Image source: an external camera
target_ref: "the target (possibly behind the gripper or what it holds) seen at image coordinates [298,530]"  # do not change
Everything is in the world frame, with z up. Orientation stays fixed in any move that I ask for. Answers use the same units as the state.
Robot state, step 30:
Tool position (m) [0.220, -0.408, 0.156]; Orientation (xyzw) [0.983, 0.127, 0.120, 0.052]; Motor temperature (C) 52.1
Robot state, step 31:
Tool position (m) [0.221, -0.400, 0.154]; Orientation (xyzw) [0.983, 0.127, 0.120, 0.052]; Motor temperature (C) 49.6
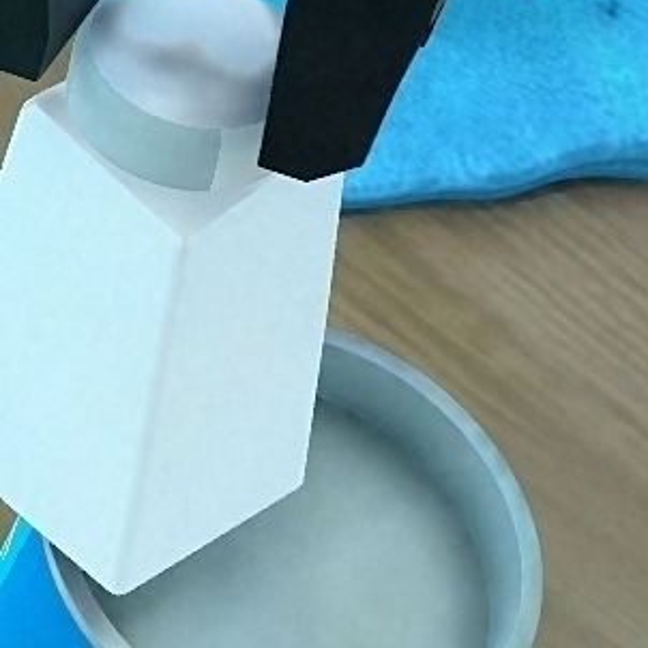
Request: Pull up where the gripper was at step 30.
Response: [0.220, -0.408, 0.156]
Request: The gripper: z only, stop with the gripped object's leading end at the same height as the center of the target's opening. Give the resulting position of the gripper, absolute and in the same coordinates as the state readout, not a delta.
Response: [0.221, -0.400, 0.149]
